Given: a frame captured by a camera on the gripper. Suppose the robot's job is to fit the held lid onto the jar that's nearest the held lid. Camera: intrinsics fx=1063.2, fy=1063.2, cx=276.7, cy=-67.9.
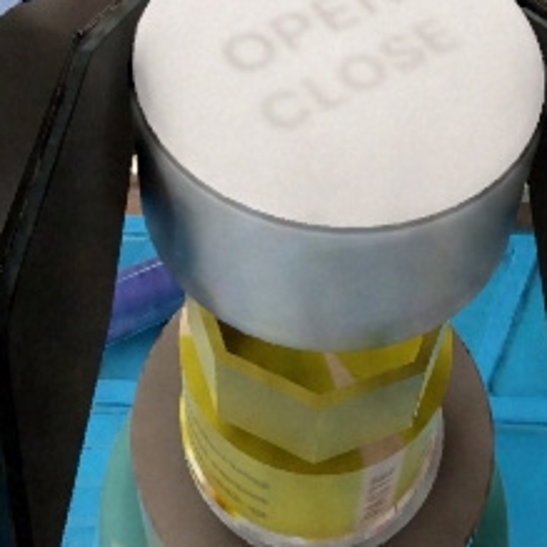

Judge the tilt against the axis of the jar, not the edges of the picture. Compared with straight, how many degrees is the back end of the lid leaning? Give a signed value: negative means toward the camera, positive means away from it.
+2.1°

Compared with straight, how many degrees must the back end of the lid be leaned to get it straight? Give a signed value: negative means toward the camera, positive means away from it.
-2.1°

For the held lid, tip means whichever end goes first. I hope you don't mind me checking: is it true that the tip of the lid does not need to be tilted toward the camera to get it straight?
Yes

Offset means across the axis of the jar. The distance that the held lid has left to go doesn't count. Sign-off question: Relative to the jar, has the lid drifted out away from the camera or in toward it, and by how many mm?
In toward the camera, 3.7 mm

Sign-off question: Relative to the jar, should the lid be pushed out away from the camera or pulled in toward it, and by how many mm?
Out away from the camera, 3.7 mm
